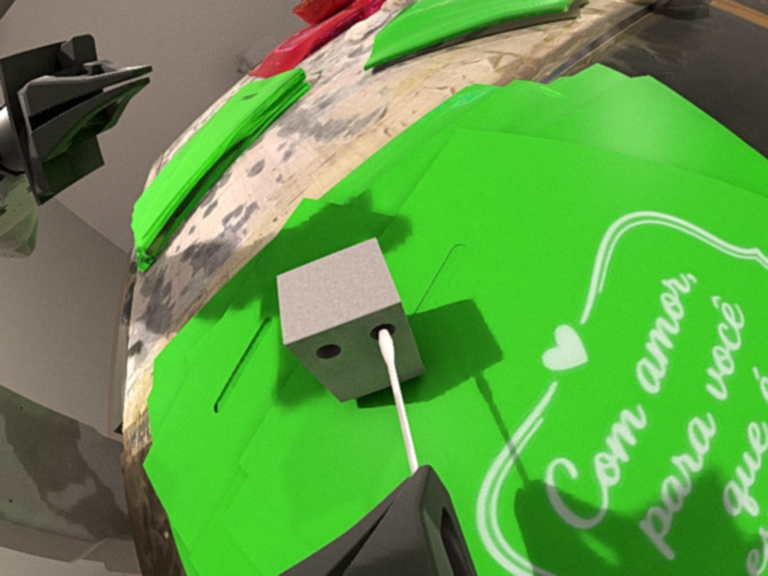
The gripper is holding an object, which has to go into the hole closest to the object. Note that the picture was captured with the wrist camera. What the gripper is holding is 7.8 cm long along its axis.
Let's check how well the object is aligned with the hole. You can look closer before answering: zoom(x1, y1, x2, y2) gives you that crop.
zoom(330, 290, 440, 400)
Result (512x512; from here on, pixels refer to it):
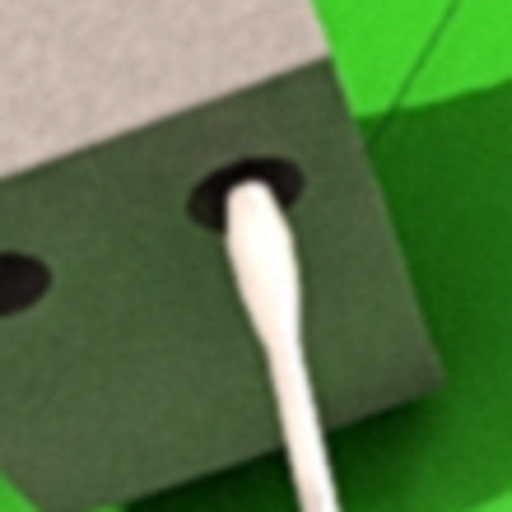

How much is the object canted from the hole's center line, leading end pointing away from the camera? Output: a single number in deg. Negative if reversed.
4.7

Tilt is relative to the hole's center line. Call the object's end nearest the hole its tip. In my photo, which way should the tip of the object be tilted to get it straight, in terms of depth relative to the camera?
Toward the camera

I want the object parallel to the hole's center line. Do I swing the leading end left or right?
left

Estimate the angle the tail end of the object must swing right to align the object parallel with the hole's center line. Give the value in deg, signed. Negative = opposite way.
4.6

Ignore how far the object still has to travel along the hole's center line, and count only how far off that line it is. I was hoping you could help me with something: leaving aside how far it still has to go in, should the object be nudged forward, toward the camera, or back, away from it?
back

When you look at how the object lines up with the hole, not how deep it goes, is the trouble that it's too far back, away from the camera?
No

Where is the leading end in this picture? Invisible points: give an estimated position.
(246, 185)

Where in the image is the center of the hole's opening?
(246, 195)

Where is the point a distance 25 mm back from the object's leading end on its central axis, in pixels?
(306, 451)

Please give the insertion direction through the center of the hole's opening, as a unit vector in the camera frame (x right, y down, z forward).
[-0.26, -0.72, 0.64]

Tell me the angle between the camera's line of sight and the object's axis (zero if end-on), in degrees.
51.7°

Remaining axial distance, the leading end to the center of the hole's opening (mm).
1.7 mm

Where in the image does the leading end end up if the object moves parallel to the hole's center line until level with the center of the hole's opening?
(241, 168)

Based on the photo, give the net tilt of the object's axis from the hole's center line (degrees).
6.6°
